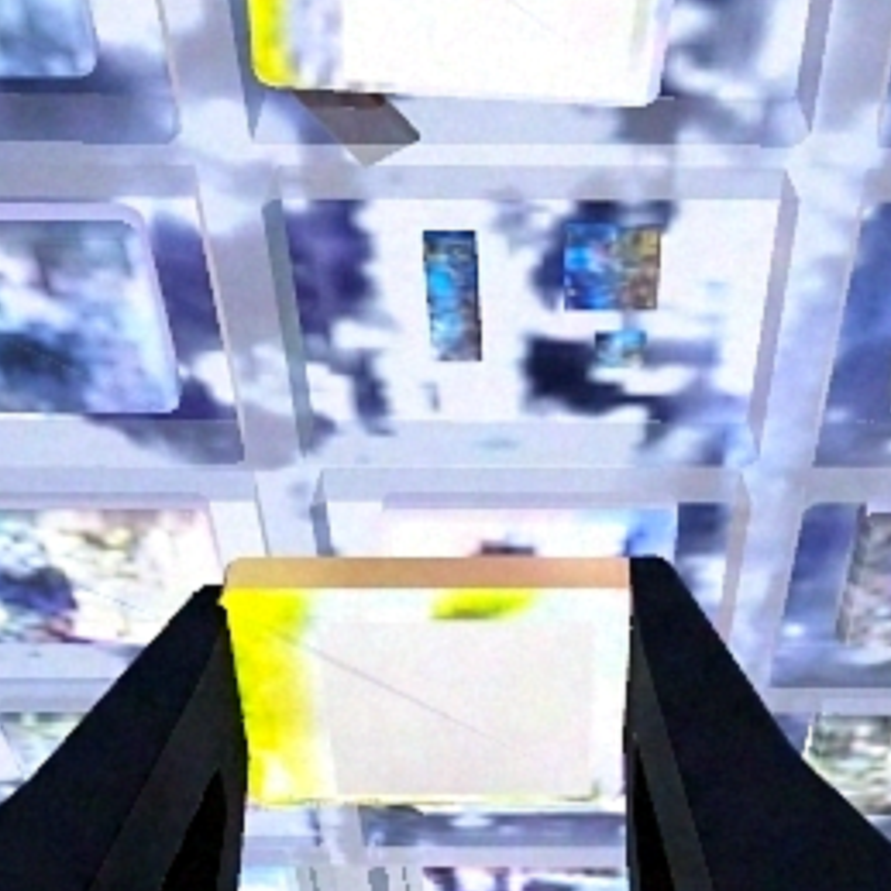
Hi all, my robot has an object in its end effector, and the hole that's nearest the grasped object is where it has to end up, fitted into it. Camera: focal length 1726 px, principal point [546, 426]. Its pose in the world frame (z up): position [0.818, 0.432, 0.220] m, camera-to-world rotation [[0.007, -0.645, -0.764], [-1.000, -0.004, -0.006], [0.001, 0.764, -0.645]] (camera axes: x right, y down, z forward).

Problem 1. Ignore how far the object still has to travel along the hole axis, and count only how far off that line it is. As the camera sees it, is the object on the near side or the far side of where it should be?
the far side
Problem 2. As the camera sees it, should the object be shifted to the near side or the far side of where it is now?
the near side
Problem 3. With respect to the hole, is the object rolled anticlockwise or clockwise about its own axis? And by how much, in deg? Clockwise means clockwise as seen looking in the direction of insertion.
0 degrees
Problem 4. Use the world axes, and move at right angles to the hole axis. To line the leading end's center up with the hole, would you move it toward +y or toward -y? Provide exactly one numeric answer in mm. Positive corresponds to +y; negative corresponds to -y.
-7.7
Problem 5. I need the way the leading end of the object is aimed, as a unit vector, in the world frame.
[-0.16, 0.01, -0.99]
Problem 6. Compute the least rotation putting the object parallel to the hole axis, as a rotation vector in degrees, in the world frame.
[-1, -9, 0]
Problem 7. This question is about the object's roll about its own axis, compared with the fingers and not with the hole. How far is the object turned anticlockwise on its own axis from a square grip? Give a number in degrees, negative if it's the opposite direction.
0
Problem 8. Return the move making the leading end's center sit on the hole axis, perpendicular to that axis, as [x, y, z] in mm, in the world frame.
[3.6, -7.7, 0.0]
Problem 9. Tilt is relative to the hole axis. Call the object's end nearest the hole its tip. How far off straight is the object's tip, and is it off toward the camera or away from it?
9°, away from the camera
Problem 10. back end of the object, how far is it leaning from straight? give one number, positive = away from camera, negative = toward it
-9°
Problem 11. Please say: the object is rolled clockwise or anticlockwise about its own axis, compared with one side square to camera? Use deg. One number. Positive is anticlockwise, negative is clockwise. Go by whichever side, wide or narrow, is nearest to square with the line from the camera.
4
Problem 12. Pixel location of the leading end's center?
[436, 661]
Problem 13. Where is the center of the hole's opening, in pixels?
[530, 344]
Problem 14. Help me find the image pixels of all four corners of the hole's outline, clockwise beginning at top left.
[258, 197], [801, 200], [758, 466], [302, 465]
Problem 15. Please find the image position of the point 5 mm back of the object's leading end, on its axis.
[434, 708]
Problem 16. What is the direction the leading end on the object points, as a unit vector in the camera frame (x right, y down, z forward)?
[-0.01, -0.65, 0.76]
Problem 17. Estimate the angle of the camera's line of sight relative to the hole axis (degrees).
47 degrees
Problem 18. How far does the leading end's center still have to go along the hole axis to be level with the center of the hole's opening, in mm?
32.7 mm
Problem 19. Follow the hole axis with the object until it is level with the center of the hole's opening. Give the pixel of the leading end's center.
[450, 369]
